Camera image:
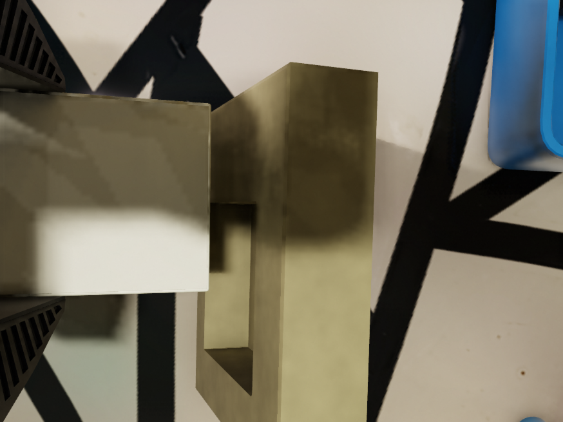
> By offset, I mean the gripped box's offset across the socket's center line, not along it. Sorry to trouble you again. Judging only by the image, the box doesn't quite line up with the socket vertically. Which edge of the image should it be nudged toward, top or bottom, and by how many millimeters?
Bottom, 31.9 mm
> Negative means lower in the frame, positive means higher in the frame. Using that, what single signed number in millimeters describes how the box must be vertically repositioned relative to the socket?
-31.9 mm
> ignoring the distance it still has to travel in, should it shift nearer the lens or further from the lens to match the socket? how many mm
nearer the lens, 3.2 mm
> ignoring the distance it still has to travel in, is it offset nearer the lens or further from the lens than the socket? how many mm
further from the lens, 3.2 mm
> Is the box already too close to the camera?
No
